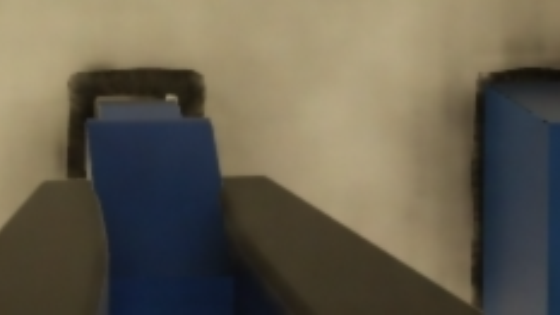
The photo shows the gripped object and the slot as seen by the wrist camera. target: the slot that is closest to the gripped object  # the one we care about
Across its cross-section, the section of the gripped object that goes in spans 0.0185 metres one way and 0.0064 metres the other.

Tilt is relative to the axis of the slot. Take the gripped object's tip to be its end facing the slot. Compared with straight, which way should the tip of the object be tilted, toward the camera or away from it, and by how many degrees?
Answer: Away from the camera, 3°

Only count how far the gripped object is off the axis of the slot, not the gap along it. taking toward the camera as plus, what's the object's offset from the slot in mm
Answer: +2 mm

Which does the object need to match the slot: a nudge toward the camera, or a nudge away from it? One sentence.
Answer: It needs a nudge away from the camera.

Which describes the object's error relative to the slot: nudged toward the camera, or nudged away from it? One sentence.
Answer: It's nudged toward the camera.
